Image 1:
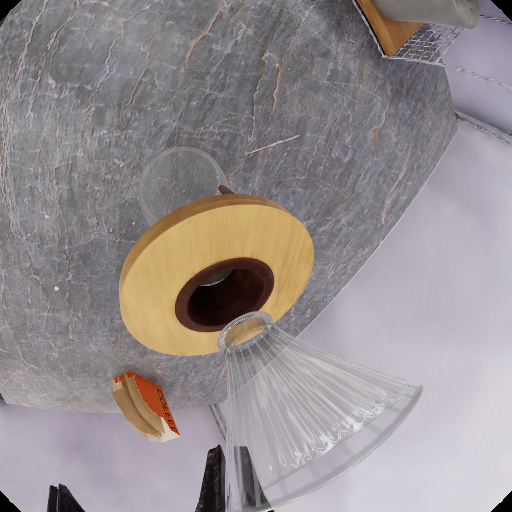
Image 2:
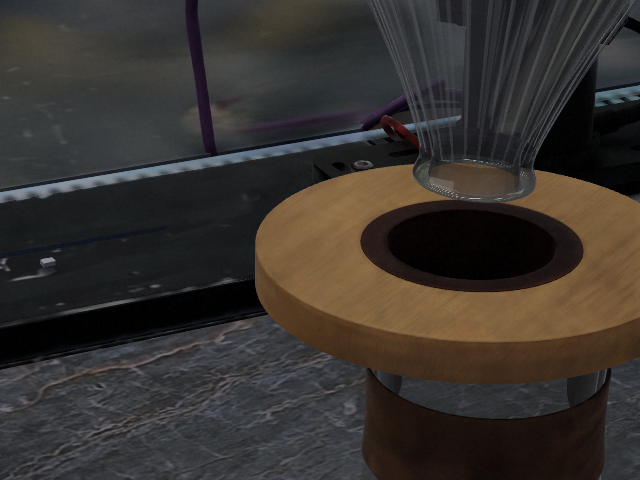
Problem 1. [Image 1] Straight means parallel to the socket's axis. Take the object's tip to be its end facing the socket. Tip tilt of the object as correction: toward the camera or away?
As correction, the tip should be tilted 2° toward the camera.
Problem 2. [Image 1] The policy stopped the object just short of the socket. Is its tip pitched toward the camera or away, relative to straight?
Its tip is pitched away from the camera.
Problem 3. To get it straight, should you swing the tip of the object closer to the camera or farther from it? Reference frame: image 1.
closer
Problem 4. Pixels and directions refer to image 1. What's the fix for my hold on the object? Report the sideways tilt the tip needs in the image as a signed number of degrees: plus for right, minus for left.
3°
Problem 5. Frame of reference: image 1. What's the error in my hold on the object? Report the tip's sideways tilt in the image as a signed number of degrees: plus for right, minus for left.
-3°
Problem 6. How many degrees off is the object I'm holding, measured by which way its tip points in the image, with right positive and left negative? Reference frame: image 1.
-3°
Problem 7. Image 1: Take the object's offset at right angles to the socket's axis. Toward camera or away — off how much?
5.2 mm away from the camera.
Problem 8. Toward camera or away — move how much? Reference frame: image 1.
5.2 mm toward the camera.
